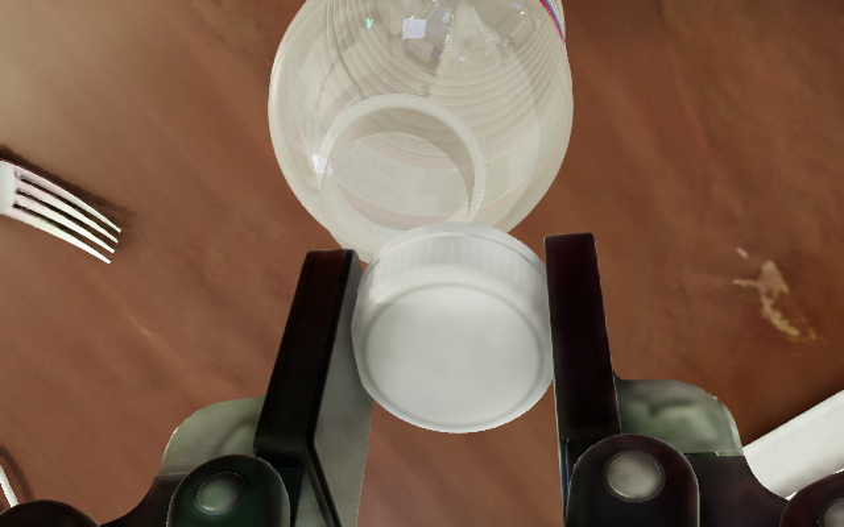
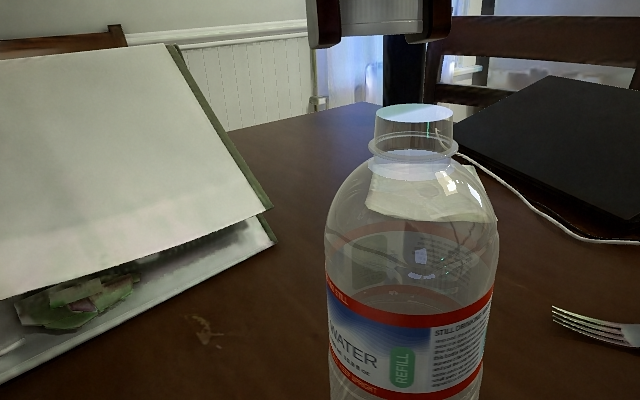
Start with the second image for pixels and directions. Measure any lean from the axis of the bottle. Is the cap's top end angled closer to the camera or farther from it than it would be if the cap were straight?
It's angled farther from the camera.
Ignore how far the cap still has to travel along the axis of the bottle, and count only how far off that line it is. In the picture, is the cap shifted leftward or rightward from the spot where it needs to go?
It's shifted leftward.
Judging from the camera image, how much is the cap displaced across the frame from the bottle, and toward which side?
13 mm toward the left
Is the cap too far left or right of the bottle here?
left
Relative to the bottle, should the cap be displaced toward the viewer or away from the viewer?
Toward the viewer
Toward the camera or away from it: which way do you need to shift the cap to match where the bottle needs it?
Toward
